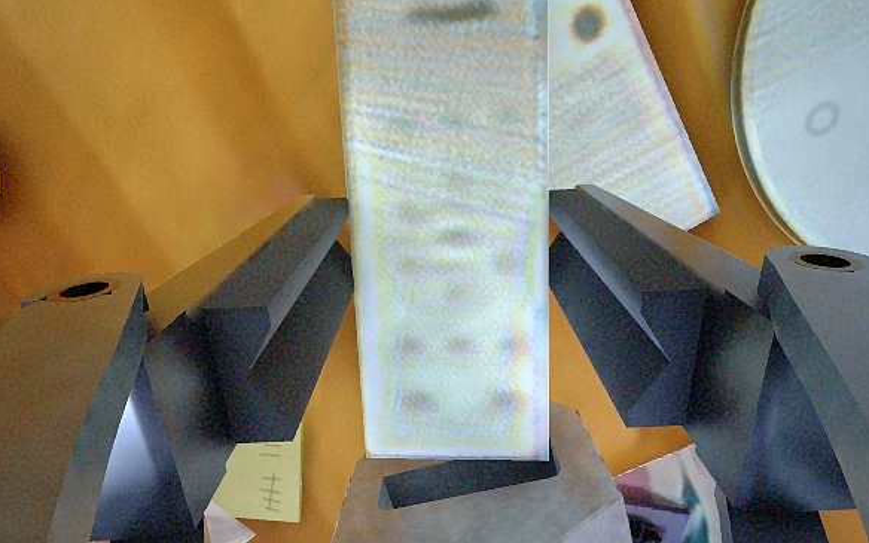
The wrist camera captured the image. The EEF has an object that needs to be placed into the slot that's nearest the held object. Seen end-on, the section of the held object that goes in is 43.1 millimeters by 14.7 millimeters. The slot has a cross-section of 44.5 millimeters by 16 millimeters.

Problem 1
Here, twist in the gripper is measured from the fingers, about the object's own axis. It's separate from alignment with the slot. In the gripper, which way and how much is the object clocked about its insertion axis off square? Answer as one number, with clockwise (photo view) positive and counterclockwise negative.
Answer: 5.7°
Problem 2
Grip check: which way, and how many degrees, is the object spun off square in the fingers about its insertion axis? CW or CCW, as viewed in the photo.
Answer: CW 5.7°
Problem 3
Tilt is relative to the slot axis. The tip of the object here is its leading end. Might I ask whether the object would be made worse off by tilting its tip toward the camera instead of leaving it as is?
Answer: Yes
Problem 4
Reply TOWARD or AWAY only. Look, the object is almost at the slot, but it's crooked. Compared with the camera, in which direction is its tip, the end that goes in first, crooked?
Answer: TOWARD
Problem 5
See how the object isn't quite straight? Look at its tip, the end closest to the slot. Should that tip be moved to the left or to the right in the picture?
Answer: Right
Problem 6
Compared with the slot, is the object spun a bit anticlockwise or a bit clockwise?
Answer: clockwise
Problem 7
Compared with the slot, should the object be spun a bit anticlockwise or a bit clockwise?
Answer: anticlockwise
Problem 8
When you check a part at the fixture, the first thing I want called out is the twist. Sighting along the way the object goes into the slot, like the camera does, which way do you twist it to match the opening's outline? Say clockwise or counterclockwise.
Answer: counterclockwise
